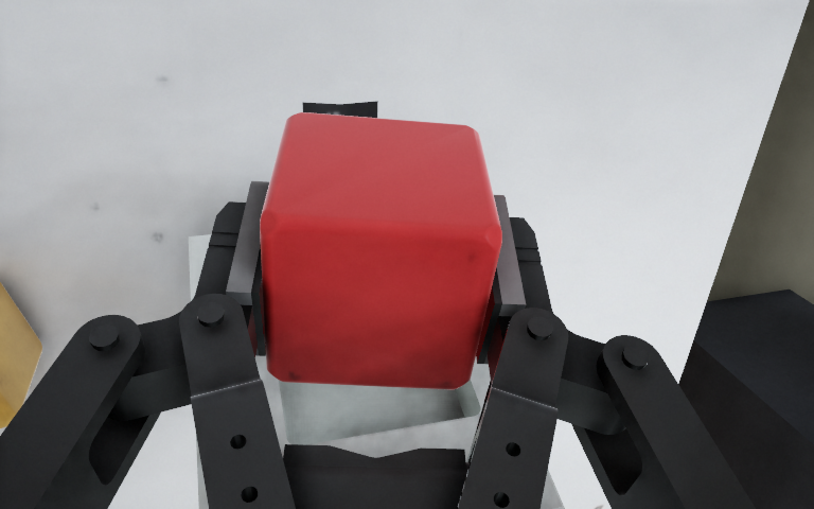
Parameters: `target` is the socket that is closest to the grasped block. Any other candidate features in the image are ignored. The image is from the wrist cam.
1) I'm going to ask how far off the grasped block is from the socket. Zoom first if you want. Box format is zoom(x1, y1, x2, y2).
zoom(120, 49, 580, 509)
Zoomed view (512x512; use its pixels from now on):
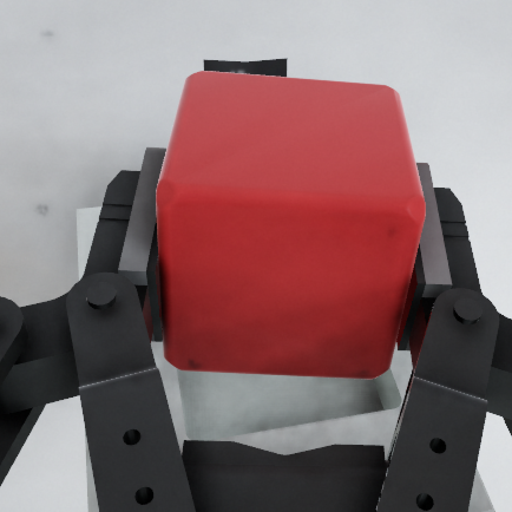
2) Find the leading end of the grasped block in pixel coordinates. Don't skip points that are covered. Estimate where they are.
[279, 302]
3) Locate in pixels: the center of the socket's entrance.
[277, 335]
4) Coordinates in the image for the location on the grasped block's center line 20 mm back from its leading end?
[284, 236]
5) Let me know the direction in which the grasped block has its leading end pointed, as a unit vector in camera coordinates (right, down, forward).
[-0.10, 0.78, 0.61]
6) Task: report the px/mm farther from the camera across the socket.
3.1
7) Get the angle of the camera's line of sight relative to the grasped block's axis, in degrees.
46
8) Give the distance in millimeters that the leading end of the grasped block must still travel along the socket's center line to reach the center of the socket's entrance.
18.5 mm
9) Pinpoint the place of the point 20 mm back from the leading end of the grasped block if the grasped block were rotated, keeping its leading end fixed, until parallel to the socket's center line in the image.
[285, 243]
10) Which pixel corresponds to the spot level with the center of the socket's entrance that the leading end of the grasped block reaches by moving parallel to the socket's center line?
[273, 348]
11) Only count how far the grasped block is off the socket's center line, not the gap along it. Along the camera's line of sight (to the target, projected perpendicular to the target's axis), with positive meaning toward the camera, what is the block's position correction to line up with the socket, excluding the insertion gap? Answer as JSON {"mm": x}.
{"mm": -4.0}
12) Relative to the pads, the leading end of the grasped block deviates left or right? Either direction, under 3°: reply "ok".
ok
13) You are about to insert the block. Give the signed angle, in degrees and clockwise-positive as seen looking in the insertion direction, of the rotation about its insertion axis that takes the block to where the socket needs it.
-14°
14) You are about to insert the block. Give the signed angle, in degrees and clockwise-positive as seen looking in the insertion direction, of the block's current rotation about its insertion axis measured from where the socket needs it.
+14°
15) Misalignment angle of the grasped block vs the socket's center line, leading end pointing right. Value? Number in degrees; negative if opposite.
1
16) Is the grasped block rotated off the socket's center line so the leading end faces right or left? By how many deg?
1° right
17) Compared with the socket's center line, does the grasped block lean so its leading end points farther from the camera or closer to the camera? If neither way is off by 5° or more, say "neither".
closer
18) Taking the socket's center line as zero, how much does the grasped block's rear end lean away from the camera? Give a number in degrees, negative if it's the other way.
7
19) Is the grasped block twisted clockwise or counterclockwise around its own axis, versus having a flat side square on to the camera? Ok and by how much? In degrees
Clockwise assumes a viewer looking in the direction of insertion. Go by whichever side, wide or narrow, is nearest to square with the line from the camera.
2° counterclockwise
